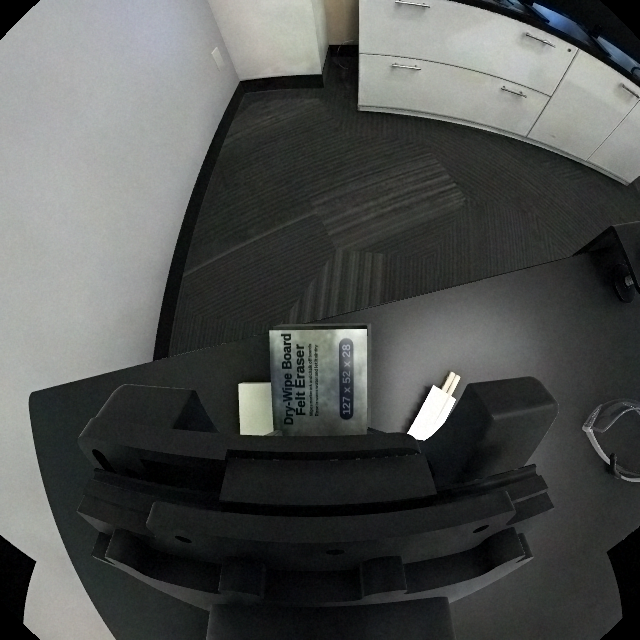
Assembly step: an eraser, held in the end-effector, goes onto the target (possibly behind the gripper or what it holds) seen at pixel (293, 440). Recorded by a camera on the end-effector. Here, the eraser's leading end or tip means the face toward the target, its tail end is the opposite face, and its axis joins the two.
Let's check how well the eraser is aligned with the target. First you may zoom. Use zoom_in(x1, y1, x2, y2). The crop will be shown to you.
zoom_in(140, 230, 500, 590)
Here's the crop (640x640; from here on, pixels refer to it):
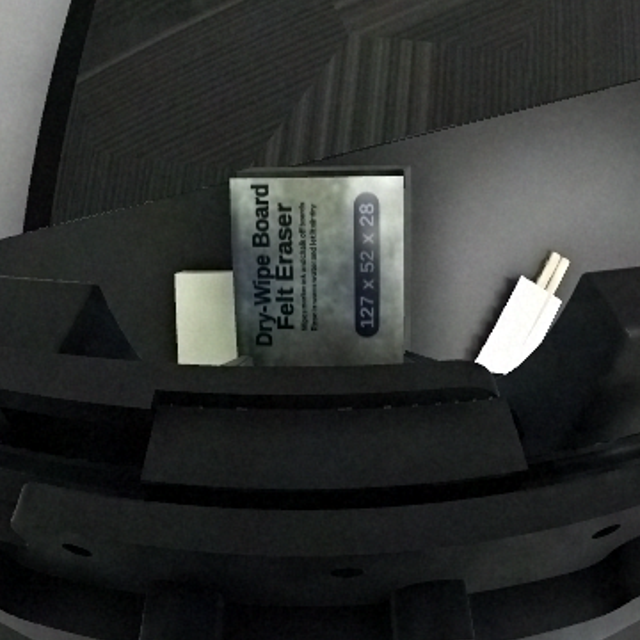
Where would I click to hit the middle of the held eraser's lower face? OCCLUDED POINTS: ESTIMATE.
(333, 349)
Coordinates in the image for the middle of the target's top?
(272, 374)
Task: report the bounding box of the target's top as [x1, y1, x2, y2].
[174, 268, 377, 469]
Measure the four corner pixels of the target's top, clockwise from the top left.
(174, 272), (372, 268), (377, 469), (184, 460)
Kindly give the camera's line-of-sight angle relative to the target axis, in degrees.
17
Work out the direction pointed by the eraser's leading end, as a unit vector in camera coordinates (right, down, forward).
[0.04, 0.02, 1.00]
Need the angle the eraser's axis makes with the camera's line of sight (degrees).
20
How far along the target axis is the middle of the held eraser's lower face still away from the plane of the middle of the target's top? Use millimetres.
13.8 mm
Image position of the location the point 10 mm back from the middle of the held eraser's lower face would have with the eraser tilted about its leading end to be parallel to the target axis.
(330, 354)
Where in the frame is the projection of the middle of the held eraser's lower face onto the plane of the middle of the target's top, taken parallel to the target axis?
(336, 343)
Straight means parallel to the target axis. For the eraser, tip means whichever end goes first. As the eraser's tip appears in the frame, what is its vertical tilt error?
Tip tilted up
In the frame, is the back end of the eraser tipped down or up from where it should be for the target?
down
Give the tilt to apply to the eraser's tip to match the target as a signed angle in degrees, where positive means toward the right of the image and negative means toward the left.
+4°
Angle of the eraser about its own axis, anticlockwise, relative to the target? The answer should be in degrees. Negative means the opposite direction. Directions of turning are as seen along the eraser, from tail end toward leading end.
-2
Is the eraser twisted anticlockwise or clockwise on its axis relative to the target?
Clockwise
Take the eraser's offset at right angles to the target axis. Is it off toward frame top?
Yes
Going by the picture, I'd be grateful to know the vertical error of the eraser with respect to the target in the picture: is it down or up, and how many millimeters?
Up, 12.8 mm
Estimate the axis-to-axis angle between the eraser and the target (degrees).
11
